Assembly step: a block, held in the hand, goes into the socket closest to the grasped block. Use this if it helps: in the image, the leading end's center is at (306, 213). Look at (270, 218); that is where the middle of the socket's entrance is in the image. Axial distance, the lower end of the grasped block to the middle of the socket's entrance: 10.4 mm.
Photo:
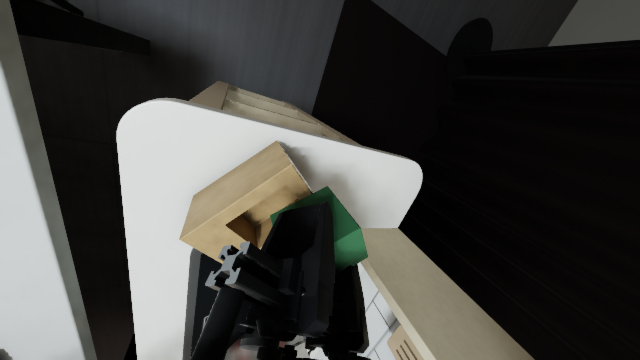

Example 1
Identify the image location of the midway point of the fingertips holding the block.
(318, 230)

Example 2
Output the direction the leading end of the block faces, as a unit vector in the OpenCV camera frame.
[-0.37, -0.48, 0.80]

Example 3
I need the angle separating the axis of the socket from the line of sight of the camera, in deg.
40.4

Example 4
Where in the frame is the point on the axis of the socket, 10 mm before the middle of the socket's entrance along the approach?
(273, 229)

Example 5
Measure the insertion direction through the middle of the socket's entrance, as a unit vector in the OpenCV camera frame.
[-0.37, -0.47, 0.80]

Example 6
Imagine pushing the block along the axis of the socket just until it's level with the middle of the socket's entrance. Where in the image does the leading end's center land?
(301, 204)

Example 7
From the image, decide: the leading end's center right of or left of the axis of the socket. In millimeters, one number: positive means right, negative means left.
22

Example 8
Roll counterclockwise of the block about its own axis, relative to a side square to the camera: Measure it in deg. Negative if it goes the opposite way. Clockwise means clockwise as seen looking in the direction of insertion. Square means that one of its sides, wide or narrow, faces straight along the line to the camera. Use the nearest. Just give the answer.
0.2

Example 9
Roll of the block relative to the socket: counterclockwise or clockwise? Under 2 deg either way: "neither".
clockwise

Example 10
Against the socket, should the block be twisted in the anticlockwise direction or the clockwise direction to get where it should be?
anticlockwise

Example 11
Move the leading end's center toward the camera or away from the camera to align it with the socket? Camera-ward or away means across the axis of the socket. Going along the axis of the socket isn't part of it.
away

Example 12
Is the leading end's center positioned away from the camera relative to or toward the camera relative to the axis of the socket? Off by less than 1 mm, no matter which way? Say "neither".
toward
